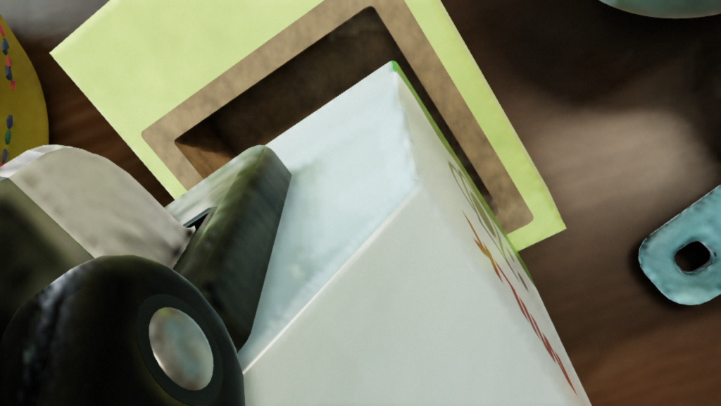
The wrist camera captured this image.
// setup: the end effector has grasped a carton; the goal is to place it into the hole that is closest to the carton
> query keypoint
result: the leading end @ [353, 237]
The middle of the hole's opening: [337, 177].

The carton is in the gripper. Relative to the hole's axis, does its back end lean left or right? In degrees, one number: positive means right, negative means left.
+5
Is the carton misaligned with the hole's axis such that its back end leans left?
no
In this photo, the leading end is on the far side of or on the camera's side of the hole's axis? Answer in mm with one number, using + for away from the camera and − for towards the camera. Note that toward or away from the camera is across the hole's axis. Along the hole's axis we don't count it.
+2.9
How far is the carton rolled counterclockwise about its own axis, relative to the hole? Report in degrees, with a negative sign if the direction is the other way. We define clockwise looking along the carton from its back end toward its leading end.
0
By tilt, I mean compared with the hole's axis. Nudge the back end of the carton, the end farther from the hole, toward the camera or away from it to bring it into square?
Away from it
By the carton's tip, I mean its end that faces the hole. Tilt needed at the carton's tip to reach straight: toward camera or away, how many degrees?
Toward, 3°
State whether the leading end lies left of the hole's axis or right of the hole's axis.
right
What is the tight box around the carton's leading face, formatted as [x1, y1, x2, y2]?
[172, 56, 527, 374]
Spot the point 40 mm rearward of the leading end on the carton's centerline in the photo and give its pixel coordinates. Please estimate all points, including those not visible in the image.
[347, 383]
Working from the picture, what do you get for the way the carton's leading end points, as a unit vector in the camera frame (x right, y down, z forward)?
[0.01, -0.42, 0.91]
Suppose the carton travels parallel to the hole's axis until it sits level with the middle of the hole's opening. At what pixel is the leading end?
[363, 197]
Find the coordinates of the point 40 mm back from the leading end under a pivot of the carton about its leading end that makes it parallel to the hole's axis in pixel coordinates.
[316, 389]
